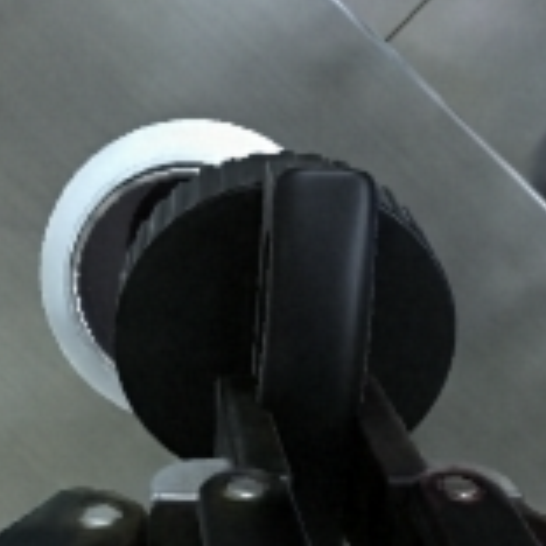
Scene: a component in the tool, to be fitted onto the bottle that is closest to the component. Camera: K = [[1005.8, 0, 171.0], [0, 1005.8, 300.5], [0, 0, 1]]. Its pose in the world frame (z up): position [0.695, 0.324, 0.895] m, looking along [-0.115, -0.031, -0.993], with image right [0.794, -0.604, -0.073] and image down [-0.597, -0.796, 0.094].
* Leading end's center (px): [276, 303]
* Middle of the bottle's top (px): [183, 283]
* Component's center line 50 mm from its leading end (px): [299, 422]
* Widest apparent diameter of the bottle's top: 231 px
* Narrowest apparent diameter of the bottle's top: 226 px
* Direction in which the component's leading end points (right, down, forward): [0.02, -0.40, 0.91]
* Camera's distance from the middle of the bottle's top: 25.9 cm

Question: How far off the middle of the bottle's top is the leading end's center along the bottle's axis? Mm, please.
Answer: Unclear from nearly end-on: roughly 20 to 47 mm. A side view would help.
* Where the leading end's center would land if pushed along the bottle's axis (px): [271, 288]
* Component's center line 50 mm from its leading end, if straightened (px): [285, 332]

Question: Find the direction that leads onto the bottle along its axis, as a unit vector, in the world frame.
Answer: [0.00, 0.00, -1.00]

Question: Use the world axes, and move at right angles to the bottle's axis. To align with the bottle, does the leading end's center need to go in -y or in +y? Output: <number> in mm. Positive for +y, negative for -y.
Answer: 14.5

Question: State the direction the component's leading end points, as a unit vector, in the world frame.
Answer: [0.15, 0.28, -0.95]

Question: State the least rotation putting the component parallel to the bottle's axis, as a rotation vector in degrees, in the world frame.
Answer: [-17, 9, 0]

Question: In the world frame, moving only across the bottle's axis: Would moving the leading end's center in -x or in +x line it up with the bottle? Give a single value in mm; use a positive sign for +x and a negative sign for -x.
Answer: -17.3

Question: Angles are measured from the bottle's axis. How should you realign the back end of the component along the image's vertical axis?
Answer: Tilt it up

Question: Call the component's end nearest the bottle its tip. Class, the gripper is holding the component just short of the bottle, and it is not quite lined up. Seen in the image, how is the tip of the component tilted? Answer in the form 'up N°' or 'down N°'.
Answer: up 18°

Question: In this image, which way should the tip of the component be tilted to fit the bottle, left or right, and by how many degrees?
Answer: Right, 3 degrees

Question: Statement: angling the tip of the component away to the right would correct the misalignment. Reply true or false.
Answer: true

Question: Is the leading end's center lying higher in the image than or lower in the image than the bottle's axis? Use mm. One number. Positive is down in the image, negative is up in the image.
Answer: 1.1
